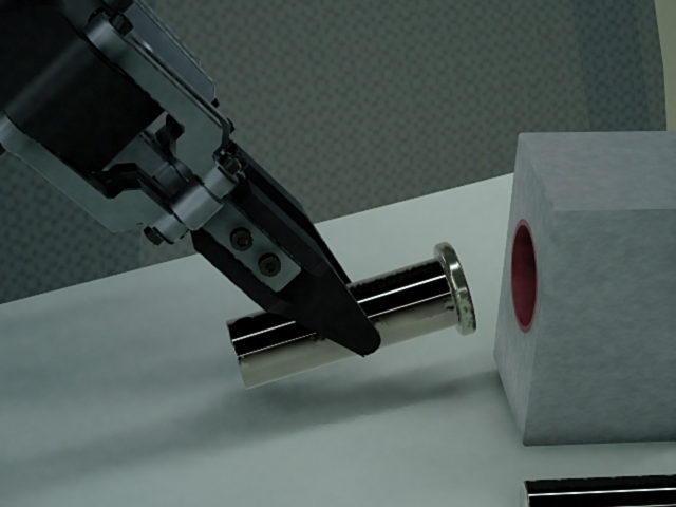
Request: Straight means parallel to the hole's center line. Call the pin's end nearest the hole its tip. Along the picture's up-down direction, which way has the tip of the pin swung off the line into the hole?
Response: Upward
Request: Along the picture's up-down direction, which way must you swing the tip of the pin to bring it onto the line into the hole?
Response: Downward
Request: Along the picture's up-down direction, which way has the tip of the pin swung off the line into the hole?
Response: Upward
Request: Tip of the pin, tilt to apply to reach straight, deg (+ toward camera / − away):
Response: -3°
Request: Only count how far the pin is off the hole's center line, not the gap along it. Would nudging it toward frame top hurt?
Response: No
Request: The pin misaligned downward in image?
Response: Yes
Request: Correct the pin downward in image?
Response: No
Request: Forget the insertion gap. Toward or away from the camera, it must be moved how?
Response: Toward the camera
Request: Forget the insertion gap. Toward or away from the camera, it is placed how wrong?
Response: Too far away from the camera
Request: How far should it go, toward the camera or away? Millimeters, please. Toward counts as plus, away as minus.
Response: +16 mm
